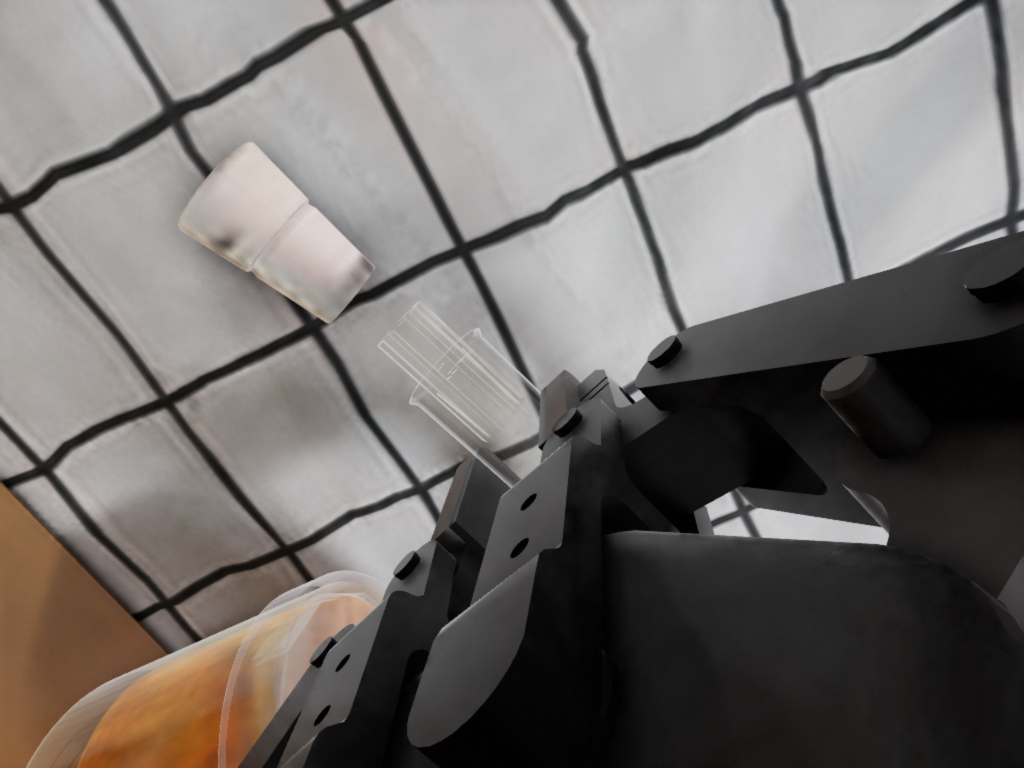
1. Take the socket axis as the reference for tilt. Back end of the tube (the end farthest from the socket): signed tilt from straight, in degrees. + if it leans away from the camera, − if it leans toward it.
-4°
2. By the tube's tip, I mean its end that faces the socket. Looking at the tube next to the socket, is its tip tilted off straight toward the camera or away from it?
Its tip is tilted off away from the camera.
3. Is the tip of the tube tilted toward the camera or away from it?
away
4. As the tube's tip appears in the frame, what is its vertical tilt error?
Tip tilted up
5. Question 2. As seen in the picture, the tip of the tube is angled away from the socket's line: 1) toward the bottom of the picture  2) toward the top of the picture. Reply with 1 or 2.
2
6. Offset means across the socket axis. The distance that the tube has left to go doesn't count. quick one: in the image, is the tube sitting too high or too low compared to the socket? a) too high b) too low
a
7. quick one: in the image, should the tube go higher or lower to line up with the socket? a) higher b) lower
b
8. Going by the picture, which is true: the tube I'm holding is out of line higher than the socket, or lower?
higher
